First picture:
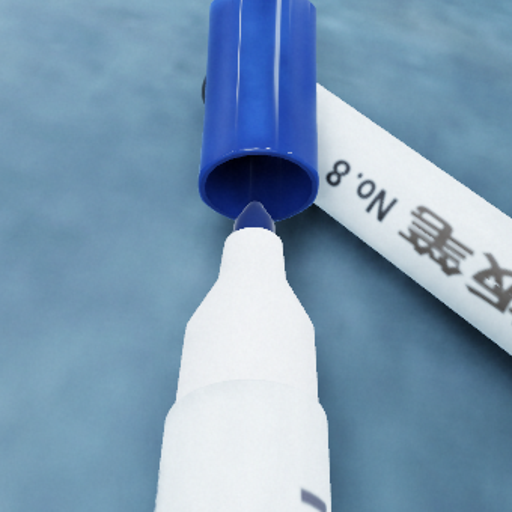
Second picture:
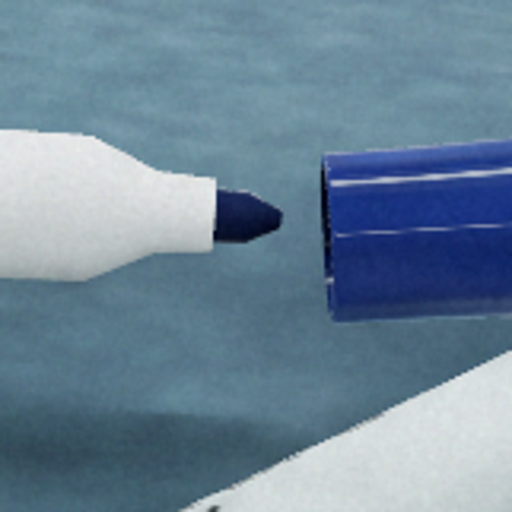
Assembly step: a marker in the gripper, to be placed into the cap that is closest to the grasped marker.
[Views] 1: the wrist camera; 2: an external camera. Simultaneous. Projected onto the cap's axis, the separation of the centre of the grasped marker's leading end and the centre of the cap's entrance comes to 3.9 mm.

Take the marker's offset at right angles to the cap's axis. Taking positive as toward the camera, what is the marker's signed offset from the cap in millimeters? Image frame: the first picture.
+2.0 mm

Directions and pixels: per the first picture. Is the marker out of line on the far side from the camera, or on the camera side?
On the camera side, 2.0 mm.

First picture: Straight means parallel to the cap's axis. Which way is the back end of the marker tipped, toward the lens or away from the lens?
Toward the lens

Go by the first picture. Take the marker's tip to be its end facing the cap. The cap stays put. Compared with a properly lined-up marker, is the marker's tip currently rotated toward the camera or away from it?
The tip is rotated 7° away from the camera.

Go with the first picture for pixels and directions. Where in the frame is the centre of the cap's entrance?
(258, 188)

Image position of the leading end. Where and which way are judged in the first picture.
(254, 205)

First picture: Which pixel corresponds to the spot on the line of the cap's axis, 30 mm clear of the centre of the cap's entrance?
(252, 448)

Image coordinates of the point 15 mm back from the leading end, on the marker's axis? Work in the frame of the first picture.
(250, 317)

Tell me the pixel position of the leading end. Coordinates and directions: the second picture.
(281, 219)

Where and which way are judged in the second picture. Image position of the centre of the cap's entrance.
(327, 239)

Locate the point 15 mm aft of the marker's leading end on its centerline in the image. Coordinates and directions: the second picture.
(110, 210)

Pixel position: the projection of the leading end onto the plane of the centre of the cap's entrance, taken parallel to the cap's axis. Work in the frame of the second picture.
(325, 216)

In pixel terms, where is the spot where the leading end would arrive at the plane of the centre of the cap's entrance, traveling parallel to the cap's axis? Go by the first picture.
(255, 178)
